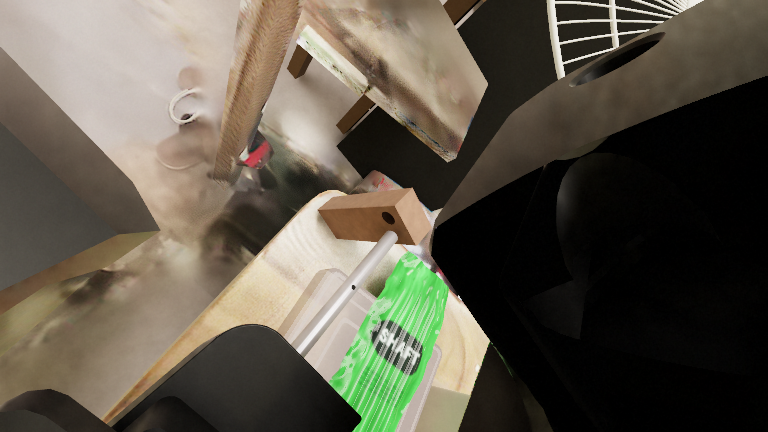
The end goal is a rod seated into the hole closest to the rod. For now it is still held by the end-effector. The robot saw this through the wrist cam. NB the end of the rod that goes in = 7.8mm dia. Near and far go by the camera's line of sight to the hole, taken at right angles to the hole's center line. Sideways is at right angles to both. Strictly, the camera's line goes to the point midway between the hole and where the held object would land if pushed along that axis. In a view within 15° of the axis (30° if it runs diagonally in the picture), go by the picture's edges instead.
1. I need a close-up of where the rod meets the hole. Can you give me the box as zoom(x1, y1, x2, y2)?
zoom(330, 190, 430, 290)
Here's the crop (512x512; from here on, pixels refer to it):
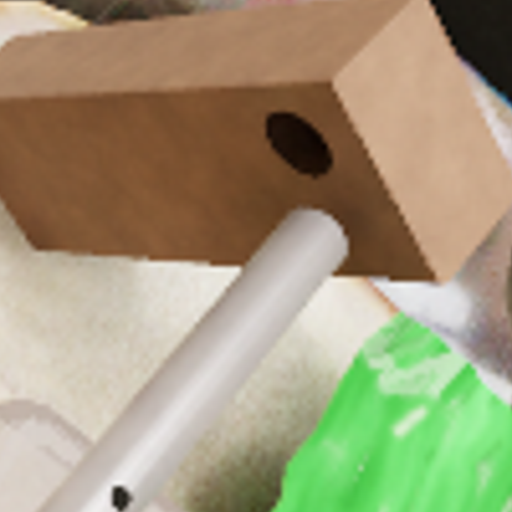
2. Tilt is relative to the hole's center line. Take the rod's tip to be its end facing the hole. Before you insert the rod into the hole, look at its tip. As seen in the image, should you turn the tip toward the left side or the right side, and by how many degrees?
The right side, 2 degrees
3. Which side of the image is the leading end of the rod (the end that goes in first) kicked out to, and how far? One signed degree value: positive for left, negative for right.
2°
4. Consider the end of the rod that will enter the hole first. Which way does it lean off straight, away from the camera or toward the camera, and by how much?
Away from the camera, 5°
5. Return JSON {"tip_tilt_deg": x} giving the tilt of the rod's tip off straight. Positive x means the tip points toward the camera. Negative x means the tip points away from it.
{"tip_tilt_deg": -5}
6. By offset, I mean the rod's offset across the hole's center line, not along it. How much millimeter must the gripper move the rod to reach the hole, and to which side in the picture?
8 mm to the left
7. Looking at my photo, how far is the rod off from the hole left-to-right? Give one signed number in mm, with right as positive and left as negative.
+8 mm
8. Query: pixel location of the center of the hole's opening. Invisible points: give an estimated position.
[298, 144]
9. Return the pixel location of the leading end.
[321, 229]
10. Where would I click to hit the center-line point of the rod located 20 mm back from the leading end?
[221, 352]
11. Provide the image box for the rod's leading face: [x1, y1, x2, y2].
[292, 201, 352, 256]
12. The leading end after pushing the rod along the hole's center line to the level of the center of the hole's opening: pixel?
[344, 204]
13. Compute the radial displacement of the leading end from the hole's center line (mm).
9
